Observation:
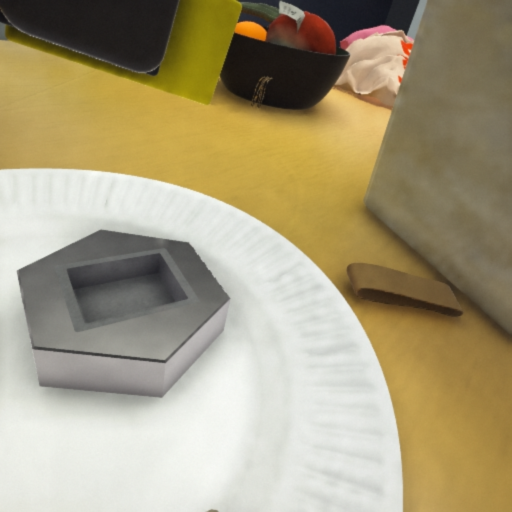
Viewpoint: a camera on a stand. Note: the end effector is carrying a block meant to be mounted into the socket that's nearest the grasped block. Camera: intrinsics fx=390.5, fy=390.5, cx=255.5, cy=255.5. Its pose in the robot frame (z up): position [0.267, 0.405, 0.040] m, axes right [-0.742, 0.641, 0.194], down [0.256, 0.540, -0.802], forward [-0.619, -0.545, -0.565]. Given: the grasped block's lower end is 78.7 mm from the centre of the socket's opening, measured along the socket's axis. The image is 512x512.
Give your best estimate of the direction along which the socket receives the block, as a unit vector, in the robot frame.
[0.00, 0.00, -1.00]

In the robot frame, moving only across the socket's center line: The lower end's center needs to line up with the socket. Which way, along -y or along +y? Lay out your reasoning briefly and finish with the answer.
Move right ≈ 3.6 mm, along [-0.90, 0.43, 0.00]
Move to the far side ≈ 27.5 mm, along [-0.43, -0.90, 0.00]
y: 3.6 × 0.43 + 27.5 × -0.9 = -23.2 mm
Final answer: -y

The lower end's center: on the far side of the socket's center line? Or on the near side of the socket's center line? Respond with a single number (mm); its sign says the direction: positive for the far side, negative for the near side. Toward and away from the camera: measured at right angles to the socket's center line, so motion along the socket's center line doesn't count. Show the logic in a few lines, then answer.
Lower end at [112, 59], socket at [127, 283]
Gap along the axis ≈ 78.7 mm
Pushed straight in, it lands at [115, 343]
Its miss has a component of 58.9 px to the near side
Scale that way ≈ 2.14 px/mm
Offset = 58.9 / 2.14 = 27.5 mm
Final answer: -27.5

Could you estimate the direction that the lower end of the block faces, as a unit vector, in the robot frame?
[0.20, -0.07, -0.98]

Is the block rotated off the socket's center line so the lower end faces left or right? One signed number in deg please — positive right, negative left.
-12

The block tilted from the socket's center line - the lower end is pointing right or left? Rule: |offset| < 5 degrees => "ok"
Left

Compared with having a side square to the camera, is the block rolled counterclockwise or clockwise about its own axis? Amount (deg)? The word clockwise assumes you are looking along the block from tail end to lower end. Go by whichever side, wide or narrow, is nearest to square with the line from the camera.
8 degrees counterclockwise

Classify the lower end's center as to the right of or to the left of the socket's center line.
Left

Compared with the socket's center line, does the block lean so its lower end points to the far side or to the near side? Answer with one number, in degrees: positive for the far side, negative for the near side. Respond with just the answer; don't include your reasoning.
-1

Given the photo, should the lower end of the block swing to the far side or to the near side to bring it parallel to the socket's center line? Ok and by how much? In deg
1 degree to the far side

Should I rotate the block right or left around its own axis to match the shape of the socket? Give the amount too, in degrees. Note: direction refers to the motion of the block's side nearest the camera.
9 degrees right

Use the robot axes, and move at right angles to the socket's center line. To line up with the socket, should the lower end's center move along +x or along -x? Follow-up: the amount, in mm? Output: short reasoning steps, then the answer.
Move right ≈ 3.6 mm, along [-0.90, 0.43, 0.00]
Move to the far side ≈ 27.5 mm, along [-0.43, -0.90, 0.00]
x: 3.6 × -0.9 + 27.5 × -0.43 = -15.1 mm
Final answer: 15.1 mm -x
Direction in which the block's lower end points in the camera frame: [-0.38, 0.80, 0.47]
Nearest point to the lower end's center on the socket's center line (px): [130, 37]
